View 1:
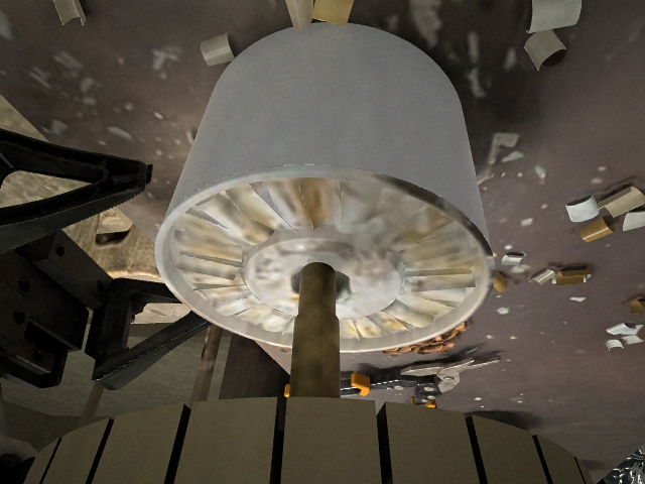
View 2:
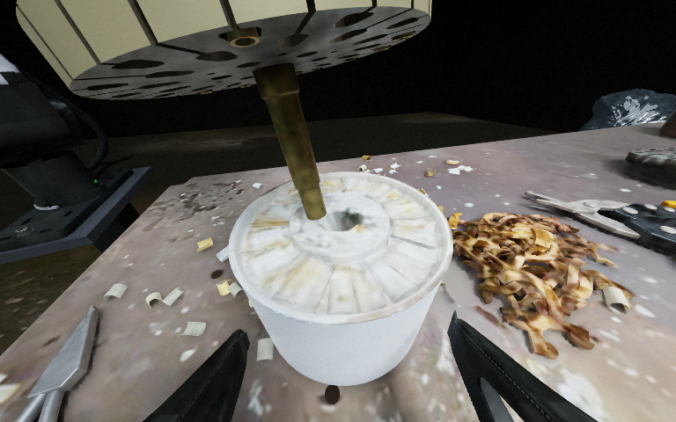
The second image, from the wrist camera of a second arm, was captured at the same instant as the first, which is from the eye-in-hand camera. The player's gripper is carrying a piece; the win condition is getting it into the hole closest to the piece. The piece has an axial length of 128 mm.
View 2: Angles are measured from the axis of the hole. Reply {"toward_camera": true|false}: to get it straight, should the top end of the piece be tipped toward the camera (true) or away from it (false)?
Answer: {"toward_camera": true}
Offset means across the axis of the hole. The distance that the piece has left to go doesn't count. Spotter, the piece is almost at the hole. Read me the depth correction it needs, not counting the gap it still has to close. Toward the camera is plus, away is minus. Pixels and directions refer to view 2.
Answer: +1 mm
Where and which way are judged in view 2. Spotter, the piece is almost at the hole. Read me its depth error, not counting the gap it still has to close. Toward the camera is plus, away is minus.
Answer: -1 mm
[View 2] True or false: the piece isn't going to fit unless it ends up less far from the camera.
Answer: True
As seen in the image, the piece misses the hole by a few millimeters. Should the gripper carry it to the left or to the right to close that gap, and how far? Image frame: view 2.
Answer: To the right, 14 mm
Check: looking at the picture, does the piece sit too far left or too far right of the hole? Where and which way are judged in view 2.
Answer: Too far left
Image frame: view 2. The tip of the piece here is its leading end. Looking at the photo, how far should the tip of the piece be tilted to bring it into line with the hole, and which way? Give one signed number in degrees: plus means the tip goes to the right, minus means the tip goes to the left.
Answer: -8°
